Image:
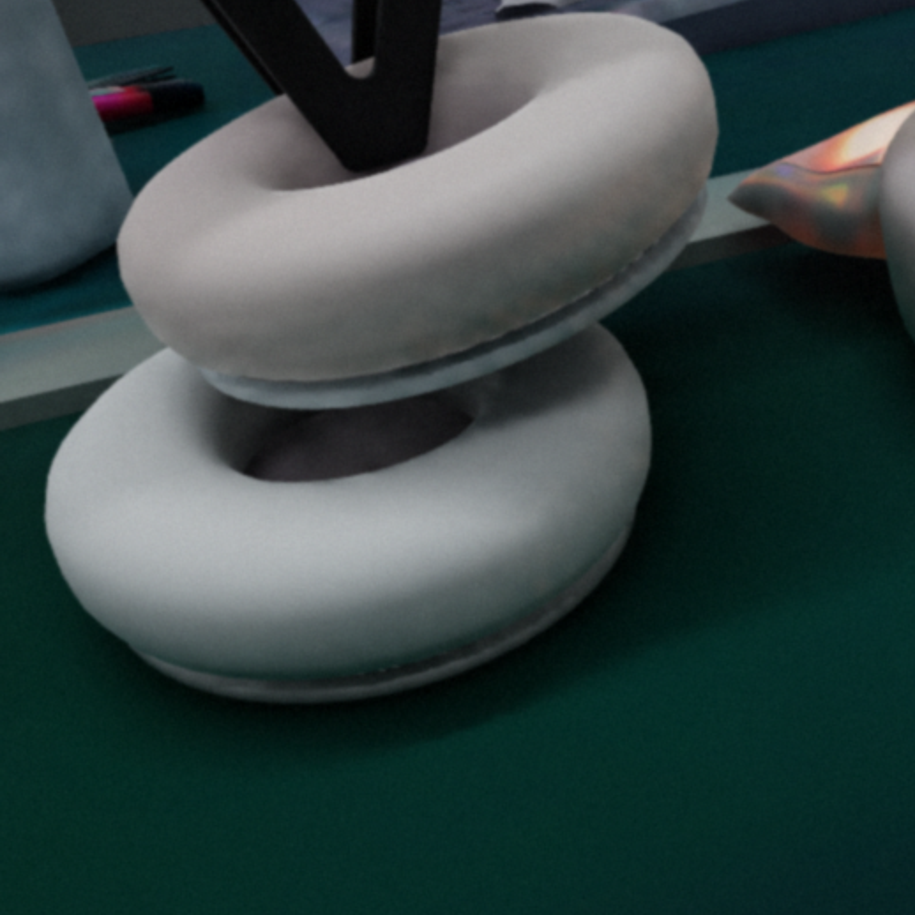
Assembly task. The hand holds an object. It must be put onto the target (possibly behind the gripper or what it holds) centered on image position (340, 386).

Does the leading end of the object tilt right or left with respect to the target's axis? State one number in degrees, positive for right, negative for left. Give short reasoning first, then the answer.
Leading end at (448, 256)
20 mm back along its center line: (405, 144)
If it were straight, that would be at (428, 138)
The difference has a component of 22.8 px left
At about 6.35 px/mm, that's 22.8 / 6.35 = 3.6 mm
Its top leans asin(3.6 / 20) = 10° that way, so its leading end points right
=> 10
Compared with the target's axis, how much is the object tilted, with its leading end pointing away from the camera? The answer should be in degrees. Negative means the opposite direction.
0
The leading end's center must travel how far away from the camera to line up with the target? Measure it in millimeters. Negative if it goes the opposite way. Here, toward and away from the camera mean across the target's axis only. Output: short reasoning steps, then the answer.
Leading end at (448, 256), target at (340, 386)
Gap along the axis ≈ 11.1 mm
Pushed straight on, it lands at (458, 316)
Its miss has a component of 47.4 px away from the camera
Scale that way ≈ 2.68 px/mm
Offset = 47.4 / 2.68 = 17.7 mm
=> -17.7
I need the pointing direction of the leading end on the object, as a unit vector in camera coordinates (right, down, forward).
[0.27, 0.79, 0.55]
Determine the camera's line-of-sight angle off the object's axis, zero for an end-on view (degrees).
68°
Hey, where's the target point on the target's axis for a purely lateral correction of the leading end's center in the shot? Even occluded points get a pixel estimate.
(324, 323)
